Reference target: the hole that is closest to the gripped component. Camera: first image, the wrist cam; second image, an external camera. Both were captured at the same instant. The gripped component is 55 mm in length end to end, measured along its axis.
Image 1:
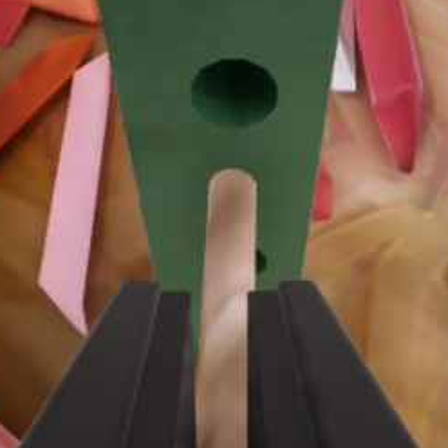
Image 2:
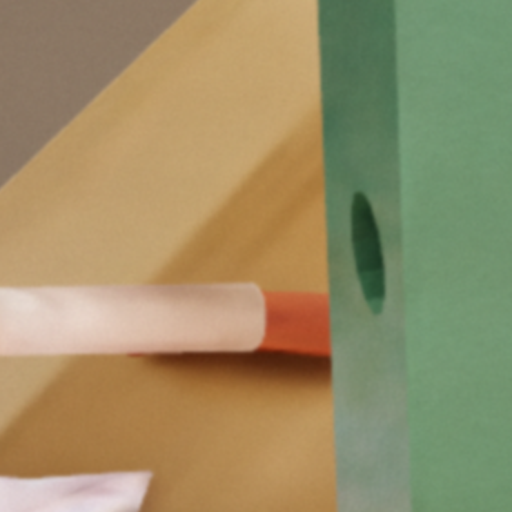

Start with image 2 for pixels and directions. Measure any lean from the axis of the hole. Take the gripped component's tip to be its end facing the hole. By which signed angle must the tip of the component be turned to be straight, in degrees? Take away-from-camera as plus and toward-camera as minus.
-3°
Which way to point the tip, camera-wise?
Toward the camera.
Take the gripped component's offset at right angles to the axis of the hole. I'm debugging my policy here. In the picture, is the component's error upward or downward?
Downward
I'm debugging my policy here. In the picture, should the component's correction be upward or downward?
Upward
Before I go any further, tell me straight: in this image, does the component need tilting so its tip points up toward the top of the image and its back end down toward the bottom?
Yes
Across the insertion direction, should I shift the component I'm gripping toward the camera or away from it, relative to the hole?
I should shift it toward the camera.
